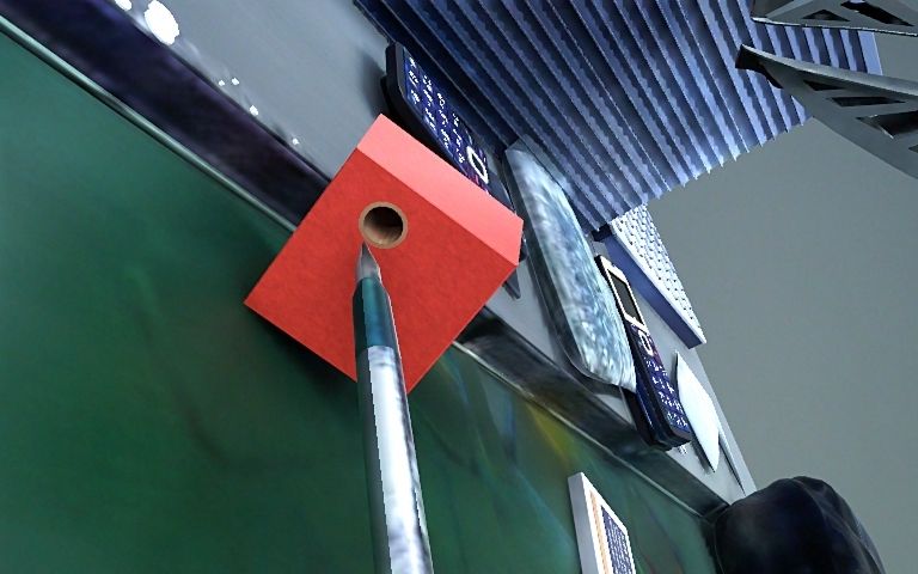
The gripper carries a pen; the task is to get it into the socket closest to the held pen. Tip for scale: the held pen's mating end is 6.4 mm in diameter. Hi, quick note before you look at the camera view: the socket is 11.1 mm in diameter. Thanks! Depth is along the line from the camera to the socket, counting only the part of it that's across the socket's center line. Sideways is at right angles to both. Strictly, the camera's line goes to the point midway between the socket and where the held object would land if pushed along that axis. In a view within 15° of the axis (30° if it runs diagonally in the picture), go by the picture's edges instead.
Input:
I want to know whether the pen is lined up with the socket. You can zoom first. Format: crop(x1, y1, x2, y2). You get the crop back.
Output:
crop(330, 170, 450, 290)
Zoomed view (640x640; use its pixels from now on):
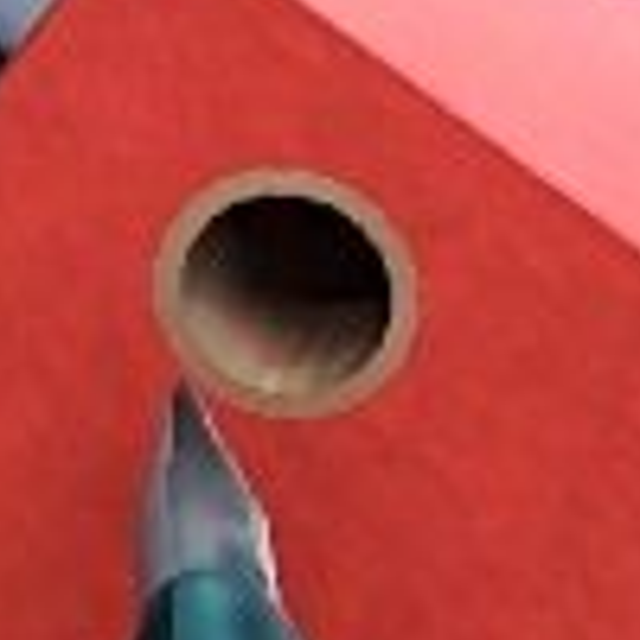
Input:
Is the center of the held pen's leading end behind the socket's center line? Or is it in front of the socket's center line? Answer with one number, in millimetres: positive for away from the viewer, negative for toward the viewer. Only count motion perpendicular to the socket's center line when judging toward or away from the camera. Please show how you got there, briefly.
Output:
Leading end at [181, 385], socket at [286, 294]
Gap along the axis ≈ 3.0 mm
Pushed straight in, it lands at [191, 365]
Its miss has a component of 105.6 px away from the viewer
Scale that way ≈ 17.54 px/mm
Offset = 105.6 / 17.54 = 6.0 mm
Answer: 6.0
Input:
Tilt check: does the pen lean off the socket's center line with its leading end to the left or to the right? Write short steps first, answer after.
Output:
Leading end at [181, 385]
20 mm back along its center line: [206, 596]
If it were straight, that would be at [103, 531]
The difference has a component of 121.2 px to the right
At about 20.66 px/mm, that's 121.2 / 20.66 = 5.9 mm
Its rear end leans asin(5.9 / 20) = 17° that way, so its leading end points to the left
Answer: Left
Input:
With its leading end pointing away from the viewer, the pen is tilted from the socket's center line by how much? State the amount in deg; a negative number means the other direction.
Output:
-3
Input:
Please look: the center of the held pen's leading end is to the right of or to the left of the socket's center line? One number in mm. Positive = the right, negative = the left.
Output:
-2.7
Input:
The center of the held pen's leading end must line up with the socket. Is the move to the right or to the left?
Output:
Right
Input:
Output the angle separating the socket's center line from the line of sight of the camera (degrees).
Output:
22°
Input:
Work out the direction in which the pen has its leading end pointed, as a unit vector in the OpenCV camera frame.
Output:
[-0.14, -0.56, 0.82]
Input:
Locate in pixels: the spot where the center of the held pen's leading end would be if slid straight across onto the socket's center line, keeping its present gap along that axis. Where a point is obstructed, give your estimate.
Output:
[276, 314]
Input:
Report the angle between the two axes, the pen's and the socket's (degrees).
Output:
17°
